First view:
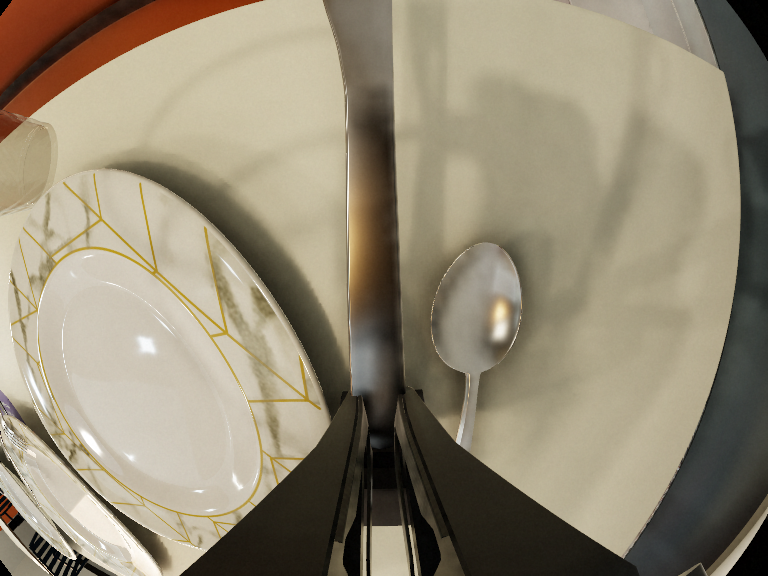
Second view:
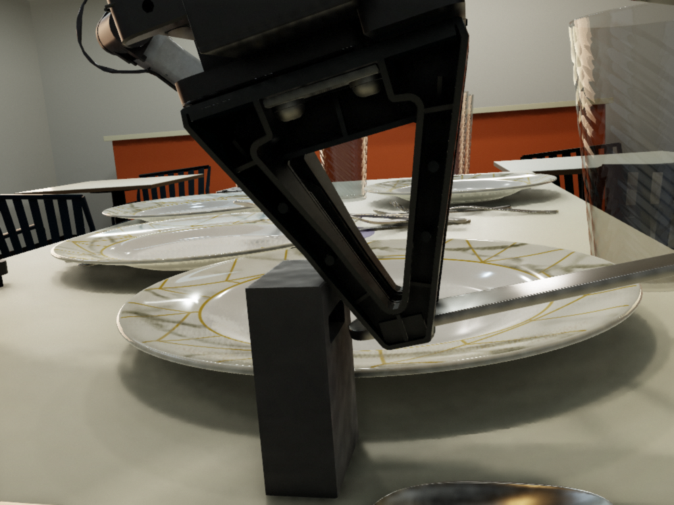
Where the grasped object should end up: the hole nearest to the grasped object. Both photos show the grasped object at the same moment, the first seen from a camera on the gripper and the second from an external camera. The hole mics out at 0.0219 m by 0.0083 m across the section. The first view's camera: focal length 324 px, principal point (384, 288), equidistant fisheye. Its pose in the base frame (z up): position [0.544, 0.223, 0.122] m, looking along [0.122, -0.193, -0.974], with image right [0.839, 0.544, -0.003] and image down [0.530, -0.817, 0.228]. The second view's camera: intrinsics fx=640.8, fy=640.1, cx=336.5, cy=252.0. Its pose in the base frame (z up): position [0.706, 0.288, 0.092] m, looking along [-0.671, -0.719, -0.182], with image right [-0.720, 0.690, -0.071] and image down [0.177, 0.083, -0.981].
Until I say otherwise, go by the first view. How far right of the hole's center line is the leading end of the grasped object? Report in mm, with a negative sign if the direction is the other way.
-2
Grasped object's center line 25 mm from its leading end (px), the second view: (435, 312)
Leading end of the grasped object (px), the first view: (380, 445)
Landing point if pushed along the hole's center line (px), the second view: (339, 330)
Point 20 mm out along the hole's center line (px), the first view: (384, 412)
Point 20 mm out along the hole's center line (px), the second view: (407, 318)
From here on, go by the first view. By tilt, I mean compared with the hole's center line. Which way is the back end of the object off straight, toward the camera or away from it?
Toward the camera, by 11°.
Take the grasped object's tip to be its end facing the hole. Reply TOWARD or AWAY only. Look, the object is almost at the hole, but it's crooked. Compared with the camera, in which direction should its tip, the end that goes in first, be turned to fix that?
TOWARD
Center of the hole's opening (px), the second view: (337, 319)
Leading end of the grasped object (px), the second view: (349, 330)
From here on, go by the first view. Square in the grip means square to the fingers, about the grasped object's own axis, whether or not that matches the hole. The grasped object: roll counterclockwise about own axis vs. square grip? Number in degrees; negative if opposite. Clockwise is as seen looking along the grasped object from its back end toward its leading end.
-1
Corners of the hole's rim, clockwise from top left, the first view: (354, 452), (418, 450), (420, 466), (352, 468)
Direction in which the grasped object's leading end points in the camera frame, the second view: [-0.94, 0.23, 0.24]
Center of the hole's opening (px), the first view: (386, 459)
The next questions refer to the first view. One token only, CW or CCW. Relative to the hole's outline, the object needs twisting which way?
CW
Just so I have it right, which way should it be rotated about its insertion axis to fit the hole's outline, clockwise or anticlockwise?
Clockwise
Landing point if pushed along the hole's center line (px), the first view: (381, 452)
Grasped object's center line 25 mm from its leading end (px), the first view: (377, 393)
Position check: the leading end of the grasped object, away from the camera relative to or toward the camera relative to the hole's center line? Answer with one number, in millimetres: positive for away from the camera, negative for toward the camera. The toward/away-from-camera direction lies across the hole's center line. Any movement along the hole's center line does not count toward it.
4
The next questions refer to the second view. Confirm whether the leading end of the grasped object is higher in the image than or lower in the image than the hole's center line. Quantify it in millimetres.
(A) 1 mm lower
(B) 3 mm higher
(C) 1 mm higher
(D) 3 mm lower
D
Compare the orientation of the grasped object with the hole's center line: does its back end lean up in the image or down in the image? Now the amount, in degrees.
Up, 11°
